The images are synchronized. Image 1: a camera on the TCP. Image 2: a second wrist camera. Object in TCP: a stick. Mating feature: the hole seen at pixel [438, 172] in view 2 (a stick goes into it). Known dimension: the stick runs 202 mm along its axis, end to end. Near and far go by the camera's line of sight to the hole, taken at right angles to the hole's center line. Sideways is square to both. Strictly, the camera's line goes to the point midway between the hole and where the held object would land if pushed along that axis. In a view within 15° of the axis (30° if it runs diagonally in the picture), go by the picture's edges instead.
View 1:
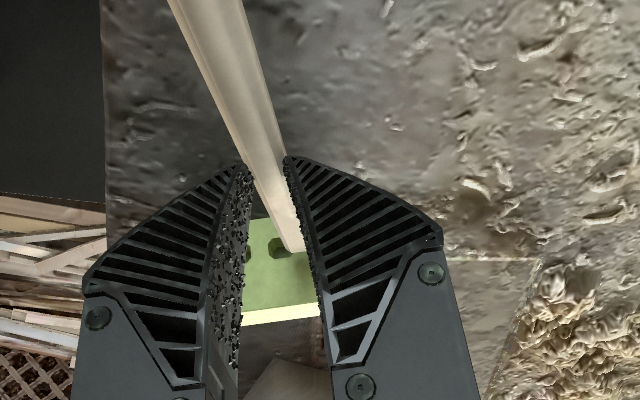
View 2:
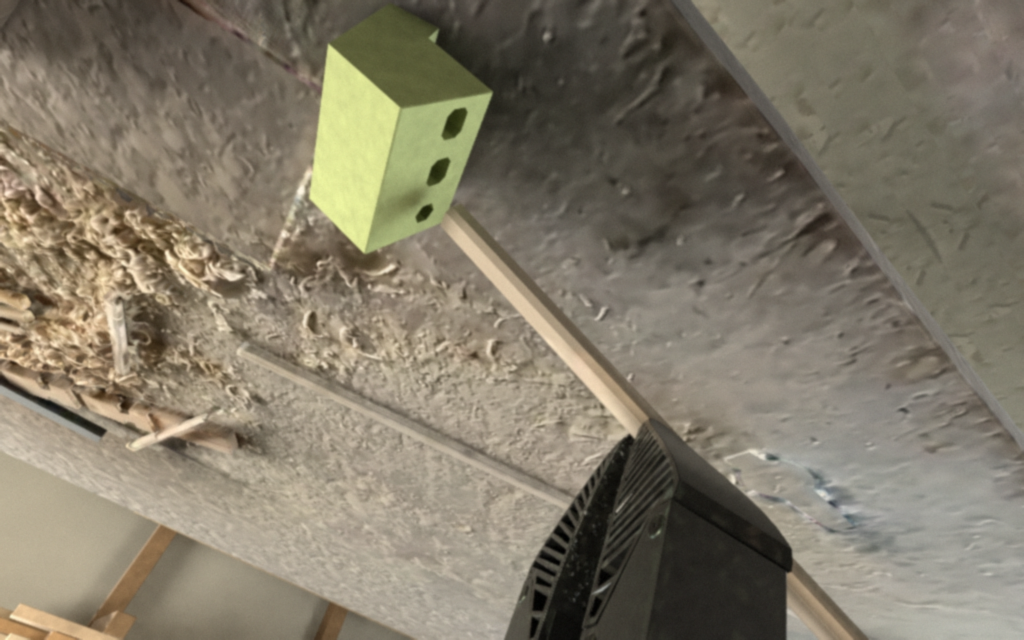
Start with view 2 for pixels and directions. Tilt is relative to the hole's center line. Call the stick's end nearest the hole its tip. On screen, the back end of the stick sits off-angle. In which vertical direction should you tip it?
Up

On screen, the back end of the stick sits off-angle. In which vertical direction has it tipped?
Down

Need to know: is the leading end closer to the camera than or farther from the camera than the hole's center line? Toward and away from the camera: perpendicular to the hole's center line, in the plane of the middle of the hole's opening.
Farther

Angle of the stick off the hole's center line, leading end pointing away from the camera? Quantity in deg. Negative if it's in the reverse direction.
2

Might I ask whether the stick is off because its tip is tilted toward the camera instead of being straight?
No
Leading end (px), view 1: (297, 242)
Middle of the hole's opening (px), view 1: (281, 247)
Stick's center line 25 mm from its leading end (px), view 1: (292, 227)
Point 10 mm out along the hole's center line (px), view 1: (277, 241)
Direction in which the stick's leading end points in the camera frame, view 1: [0.05, 0.28, 0.96]
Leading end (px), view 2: (451, 216)
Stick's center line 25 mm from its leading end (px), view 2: (497, 265)
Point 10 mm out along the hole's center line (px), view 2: (458, 189)
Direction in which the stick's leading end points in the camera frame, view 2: [-0.65, -0.72, 0.24]
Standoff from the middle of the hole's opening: 13.1 mm
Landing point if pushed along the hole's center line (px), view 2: (426, 192)
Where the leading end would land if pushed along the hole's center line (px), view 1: (301, 250)
